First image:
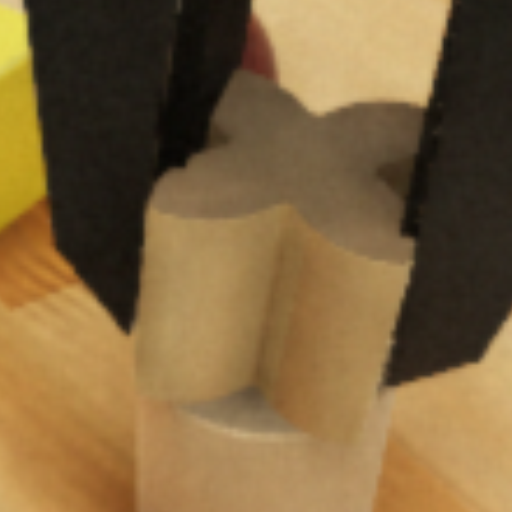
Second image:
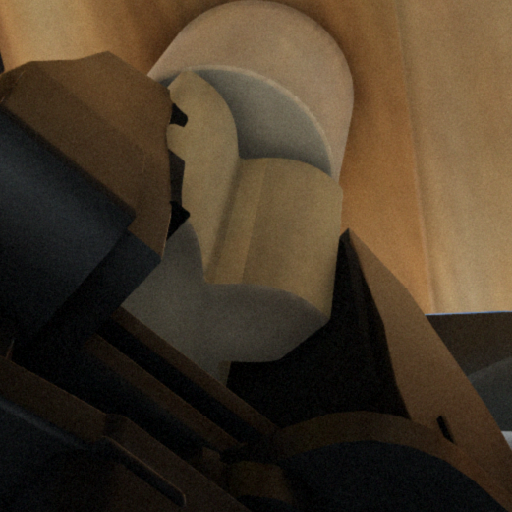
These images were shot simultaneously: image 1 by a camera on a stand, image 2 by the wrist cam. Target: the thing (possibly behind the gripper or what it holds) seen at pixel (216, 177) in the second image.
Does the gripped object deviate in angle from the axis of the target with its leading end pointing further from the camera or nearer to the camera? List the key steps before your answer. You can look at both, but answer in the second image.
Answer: If it were straight, the gripped object would be seen about 29° from end-on
It's seen about 32° from end-on
Its tail end leans 32 - 29 = 3° further from the camera, so its leading end points nearer to the camera
Answer: Nearer
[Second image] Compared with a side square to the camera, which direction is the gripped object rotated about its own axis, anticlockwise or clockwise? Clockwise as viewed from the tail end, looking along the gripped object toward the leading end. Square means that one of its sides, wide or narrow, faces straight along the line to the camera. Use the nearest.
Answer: Clockwise
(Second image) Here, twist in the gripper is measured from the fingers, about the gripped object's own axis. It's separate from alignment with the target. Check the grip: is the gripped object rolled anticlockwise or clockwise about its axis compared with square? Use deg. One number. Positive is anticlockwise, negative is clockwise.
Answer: 2
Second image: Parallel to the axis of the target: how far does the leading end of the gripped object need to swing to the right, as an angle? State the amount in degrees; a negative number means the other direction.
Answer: 4
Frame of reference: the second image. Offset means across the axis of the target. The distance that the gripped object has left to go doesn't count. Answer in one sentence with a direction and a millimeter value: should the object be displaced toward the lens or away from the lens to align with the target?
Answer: It should be displaced 1.9 mm toward the lens.
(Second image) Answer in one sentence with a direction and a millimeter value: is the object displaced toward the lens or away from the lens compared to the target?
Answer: It is displaced 1.9 mm away from the lens.
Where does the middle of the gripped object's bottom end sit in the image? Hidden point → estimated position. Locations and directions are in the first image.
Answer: (268, 339)
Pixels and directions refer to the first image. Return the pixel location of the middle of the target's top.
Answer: (270, 338)
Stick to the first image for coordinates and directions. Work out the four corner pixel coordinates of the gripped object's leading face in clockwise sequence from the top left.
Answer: (189, 242), (394, 286), (359, 450), (125, 394)
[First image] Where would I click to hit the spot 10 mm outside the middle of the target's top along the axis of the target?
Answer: (275, 270)
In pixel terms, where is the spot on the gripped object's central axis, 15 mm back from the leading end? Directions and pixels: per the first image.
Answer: (287, 237)
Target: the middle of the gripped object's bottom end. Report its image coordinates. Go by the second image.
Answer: (204, 194)
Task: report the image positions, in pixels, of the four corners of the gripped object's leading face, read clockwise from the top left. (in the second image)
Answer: (186, 64), (349, 189), (221, 307), (72, 198)
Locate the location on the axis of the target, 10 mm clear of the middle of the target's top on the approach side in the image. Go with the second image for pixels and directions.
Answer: (199, 214)
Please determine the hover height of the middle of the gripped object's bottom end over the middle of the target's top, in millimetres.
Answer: 1.8
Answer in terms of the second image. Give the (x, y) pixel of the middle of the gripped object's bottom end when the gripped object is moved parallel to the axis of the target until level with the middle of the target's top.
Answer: (207, 187)
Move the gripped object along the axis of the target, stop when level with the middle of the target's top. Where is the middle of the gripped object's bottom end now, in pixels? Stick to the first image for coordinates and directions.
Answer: (267, 350)
